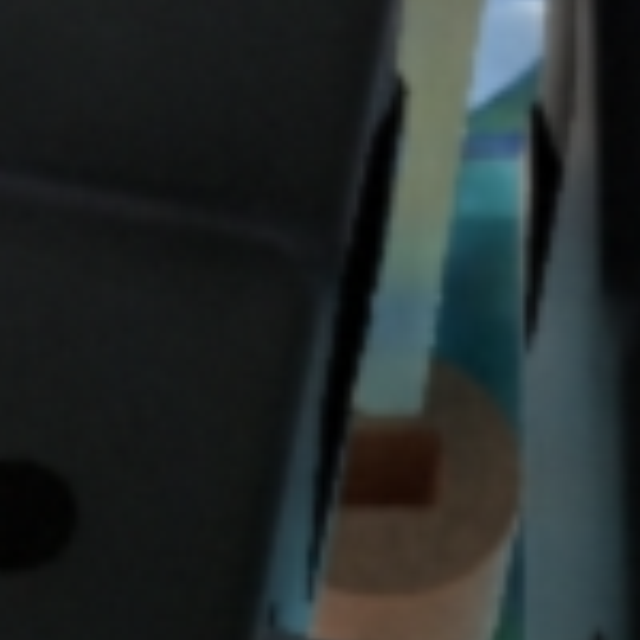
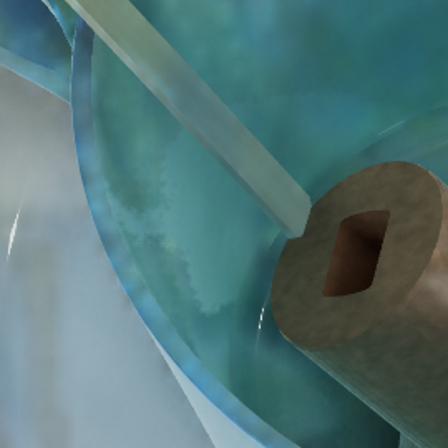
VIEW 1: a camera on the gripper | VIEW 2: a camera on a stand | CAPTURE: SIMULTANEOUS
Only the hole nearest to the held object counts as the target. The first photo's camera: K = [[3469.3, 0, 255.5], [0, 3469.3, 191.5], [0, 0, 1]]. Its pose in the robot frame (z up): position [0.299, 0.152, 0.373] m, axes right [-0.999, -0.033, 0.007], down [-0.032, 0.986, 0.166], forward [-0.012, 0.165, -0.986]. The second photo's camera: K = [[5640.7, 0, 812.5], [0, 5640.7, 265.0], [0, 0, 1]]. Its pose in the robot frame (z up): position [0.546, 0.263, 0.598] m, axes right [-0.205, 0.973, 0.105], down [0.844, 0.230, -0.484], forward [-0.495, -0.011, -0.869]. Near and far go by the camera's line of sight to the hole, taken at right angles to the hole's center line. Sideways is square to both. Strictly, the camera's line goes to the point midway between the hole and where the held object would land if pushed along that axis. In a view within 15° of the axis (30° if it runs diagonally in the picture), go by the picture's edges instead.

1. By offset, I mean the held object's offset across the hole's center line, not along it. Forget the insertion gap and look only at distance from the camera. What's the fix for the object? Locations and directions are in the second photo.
Move it toward the camera.
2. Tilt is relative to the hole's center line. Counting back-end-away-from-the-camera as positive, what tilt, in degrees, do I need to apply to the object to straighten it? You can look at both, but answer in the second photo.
8 degrees
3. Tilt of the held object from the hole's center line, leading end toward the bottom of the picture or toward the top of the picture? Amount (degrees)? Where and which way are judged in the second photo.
down, 5 degrees
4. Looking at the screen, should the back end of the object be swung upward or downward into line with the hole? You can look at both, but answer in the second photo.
downward
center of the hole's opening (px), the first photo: [380, 468]
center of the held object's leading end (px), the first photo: [389, 406]
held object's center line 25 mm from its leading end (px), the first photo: [406, 280]
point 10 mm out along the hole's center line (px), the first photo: [388, 404]
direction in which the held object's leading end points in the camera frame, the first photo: [-0.01, 0.39, 0.92]
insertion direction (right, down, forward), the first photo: [-0.03, 0.53, 0.85]
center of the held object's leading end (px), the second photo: [302, 220]
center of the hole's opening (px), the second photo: [356, 253]
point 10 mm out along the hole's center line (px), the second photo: [291, 198]
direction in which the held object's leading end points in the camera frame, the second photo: [0.44, 0.52, 0.73]
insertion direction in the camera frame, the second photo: [0.56, 0.52, 0.65]
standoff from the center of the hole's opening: 6.1 mm
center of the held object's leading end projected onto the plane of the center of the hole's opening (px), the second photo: [341, 253]
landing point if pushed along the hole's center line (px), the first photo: [384, 445]
